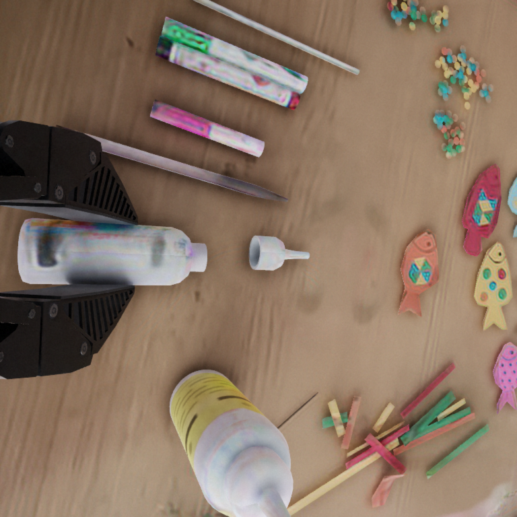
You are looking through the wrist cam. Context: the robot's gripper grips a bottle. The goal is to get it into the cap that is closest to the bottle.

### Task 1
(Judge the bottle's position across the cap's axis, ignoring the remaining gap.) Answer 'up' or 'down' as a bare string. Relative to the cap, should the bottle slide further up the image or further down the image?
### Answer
up
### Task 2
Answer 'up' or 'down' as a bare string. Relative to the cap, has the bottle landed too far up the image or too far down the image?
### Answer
down
